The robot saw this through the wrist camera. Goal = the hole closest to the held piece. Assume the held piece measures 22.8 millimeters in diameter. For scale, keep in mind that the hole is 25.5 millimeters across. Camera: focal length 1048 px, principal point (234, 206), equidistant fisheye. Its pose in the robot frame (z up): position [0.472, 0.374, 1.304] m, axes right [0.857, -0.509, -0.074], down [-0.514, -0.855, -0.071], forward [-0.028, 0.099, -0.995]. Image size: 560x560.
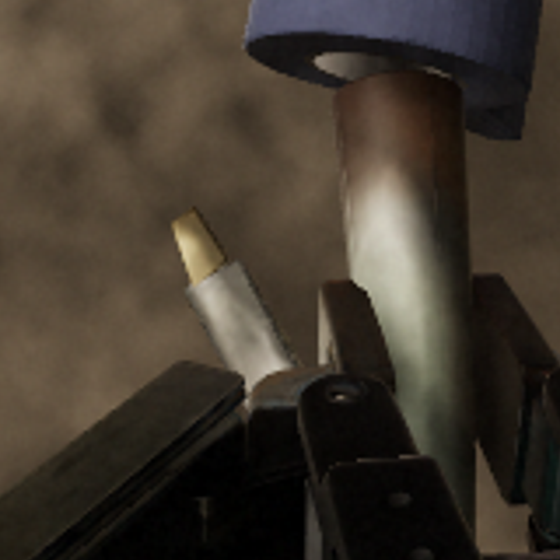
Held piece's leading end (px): (397, 98)
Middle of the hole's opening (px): (386, 73)
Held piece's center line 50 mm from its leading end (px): (417, 393)
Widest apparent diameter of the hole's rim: 147 px
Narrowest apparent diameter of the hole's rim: 30 px
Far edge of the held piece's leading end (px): (396, 124)
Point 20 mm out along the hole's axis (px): (367, 186)
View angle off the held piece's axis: 66°
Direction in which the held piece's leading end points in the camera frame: [-0.02, -0.95, 0.32]
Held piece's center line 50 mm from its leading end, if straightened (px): (346, 390)
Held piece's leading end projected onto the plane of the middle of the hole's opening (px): (401, 72)
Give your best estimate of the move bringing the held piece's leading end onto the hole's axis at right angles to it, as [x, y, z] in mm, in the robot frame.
[-1.8, 1.6, -3.1]
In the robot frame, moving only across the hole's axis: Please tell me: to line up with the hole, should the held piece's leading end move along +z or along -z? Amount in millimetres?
Can't tell exactly from this view: somewhere between 9.0 mm -z and 3.0 mm +z. I'd look again from closer, or from another side.
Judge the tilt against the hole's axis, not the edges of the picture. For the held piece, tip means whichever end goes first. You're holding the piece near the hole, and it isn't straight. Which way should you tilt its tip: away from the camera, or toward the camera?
toward
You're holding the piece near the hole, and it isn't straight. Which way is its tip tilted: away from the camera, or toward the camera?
away
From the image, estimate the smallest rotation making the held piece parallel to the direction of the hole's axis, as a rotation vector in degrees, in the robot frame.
[11, -10, -12]
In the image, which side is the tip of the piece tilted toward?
Left
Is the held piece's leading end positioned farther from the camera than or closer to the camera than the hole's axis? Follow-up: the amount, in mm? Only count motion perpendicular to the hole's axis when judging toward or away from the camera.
Can't tell exactly from this view: probably between 13.0 mm closer and 0.0 mm. A closer look or another angle would help.
